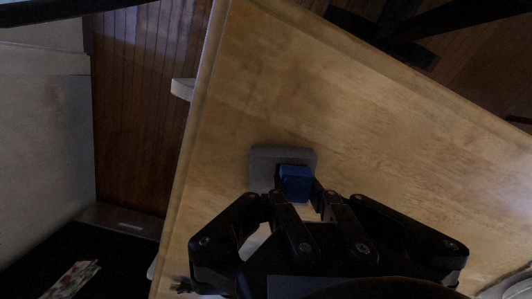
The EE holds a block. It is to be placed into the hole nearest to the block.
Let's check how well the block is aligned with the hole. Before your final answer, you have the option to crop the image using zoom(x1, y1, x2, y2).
zoom(260, 120, 360, 220)
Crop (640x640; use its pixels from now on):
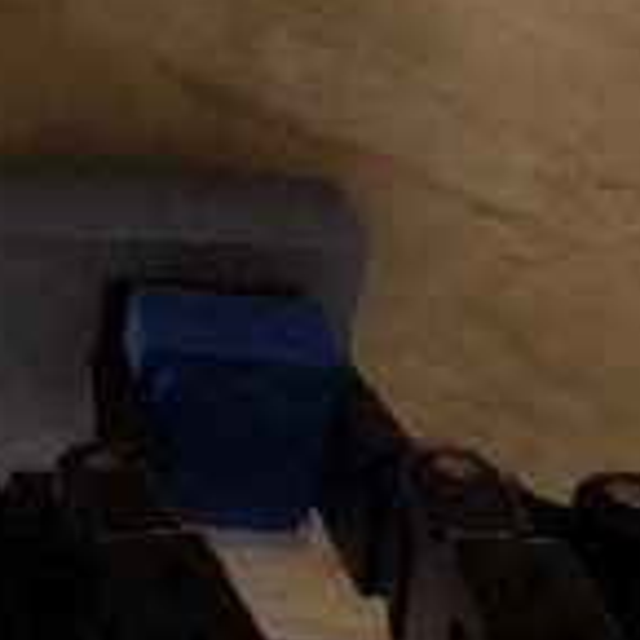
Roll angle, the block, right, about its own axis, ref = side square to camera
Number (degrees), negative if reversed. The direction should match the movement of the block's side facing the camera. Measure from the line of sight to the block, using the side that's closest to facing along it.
22
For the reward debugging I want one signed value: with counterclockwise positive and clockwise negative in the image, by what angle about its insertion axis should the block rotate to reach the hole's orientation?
4°
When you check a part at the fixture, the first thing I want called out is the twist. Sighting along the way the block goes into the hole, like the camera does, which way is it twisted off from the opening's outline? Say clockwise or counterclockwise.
clockwise
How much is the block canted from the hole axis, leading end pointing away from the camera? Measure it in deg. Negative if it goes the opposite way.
1
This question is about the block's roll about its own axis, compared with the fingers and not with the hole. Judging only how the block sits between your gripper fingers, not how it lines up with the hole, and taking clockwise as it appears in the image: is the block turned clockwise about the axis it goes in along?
Yes
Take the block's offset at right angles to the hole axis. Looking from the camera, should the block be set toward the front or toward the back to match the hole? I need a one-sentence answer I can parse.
It should be set toward the back.
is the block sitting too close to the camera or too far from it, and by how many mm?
too close to the camera, 2.2 mm
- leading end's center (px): (209, 372)
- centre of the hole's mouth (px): (192, 365)
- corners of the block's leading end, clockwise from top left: (132, 283), (320, 302), (280, 454), (106, 437)
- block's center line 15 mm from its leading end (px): (223, 426)
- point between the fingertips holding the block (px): (211, 403)
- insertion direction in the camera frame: [0.02, -0.43, 0.90]
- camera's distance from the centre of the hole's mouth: 18.6 cm
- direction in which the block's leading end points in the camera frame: [0.01, -0.41, 0.91]
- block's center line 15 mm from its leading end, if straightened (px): (222, 427)
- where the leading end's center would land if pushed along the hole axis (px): (205, 352)
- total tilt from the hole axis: 1 deg
